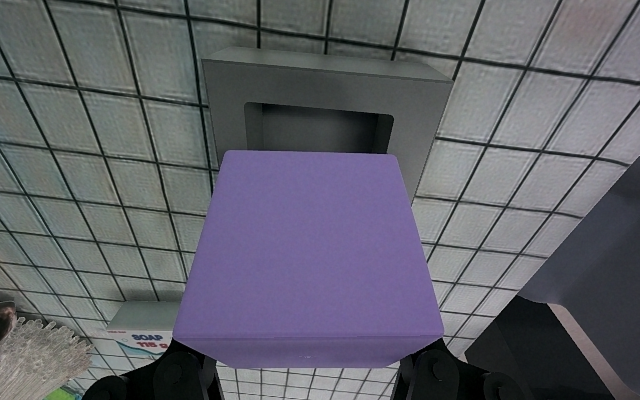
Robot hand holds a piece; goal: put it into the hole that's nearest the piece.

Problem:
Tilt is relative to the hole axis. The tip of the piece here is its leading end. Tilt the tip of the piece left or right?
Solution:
Right
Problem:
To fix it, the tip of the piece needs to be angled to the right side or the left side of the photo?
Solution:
It needs to be angled to the right side.
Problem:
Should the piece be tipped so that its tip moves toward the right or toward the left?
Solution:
Its tip should move toward the right.
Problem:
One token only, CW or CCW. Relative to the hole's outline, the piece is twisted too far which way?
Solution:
CCW
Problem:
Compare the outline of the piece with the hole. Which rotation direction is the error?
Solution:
Counterclockwise
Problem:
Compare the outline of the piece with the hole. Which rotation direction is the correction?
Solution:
Clockwise
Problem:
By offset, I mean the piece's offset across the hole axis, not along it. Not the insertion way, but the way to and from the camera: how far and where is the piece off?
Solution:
5.8 mm too far from the camera
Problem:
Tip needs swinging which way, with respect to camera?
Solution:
Away from the camera.
